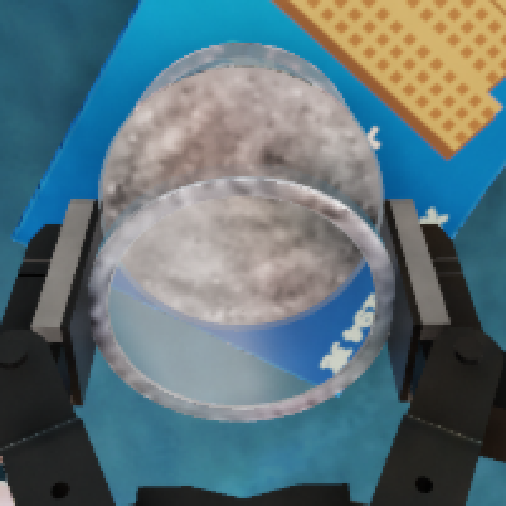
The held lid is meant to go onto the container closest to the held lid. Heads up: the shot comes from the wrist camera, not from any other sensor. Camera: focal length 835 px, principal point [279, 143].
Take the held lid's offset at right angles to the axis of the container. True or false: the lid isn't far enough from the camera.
False

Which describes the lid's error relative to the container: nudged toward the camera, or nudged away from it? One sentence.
It's nudged away from the camera.

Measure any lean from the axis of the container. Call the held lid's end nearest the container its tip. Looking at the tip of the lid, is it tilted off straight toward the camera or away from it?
Toward

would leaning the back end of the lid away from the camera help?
no
